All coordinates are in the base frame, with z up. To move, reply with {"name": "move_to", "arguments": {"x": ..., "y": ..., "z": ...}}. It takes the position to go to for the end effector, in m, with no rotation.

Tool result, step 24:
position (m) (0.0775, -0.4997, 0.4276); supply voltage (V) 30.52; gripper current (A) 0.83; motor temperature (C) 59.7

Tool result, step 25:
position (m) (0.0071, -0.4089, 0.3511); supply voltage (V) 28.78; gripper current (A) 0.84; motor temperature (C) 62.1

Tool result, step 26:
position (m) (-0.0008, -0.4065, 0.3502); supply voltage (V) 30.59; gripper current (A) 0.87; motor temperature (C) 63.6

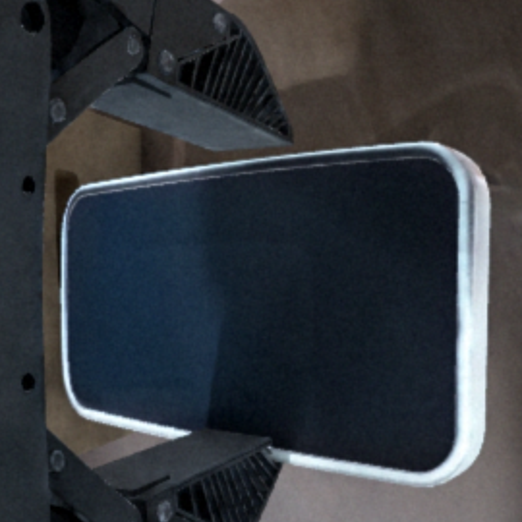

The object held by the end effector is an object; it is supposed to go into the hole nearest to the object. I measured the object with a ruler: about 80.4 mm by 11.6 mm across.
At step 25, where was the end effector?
(0.0071, -0.4089, 0.3511)
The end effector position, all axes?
(-0.0008, -0.4065, 0.3502)
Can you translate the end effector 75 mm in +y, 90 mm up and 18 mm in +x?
{"name": "move_to", "arguments": {"x": 0.0172, "y": -0.3315, "z": 0.4402}}
